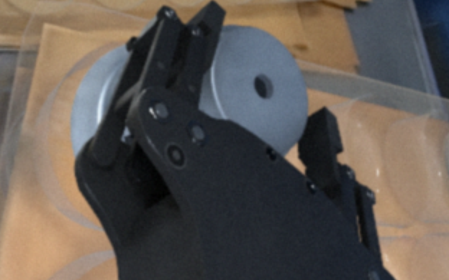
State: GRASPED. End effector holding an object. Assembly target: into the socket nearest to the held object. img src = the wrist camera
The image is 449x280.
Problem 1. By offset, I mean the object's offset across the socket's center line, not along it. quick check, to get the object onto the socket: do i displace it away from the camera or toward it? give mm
toward the camera, 4 mm
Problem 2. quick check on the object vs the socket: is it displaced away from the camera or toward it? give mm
away from the camera, 4 mm
